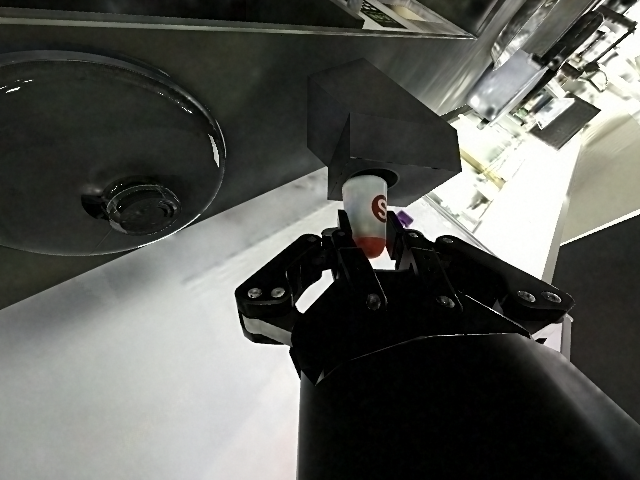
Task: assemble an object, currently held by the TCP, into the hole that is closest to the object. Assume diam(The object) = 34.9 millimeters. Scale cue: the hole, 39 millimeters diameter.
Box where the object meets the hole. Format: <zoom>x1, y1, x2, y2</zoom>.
<zoom>290, 120, 440, 270</zoom>
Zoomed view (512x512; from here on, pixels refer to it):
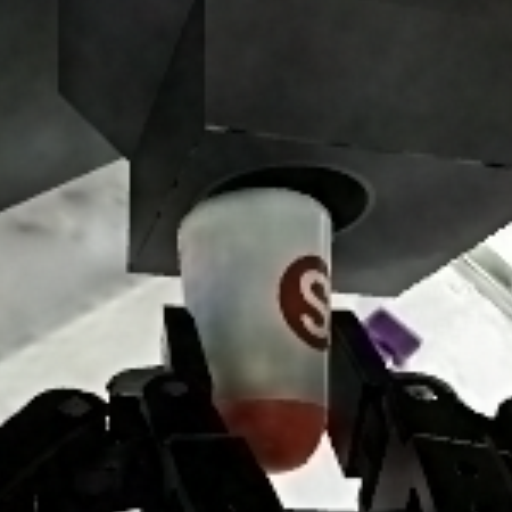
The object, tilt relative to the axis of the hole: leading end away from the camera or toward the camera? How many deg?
1° toward
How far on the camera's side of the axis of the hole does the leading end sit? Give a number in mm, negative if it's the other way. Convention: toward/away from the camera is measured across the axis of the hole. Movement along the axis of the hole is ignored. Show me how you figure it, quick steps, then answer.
Leading end at [252, 218], hole at [280, 210]
Gap along the axis ≈ 3.1 mm
Pushed straight in, it lands at [252, 206]
Its miss has a component of 5.6 px toward the camera
Scale that way ≈ 2.03 px/mm
Offset = 5.6 / 2.03 = 2.8 mm
Answer: 2.8
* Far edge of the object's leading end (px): [254, 248]
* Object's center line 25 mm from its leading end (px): [255, 321]
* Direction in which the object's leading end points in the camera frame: [0.01, -0.98, 0.20]
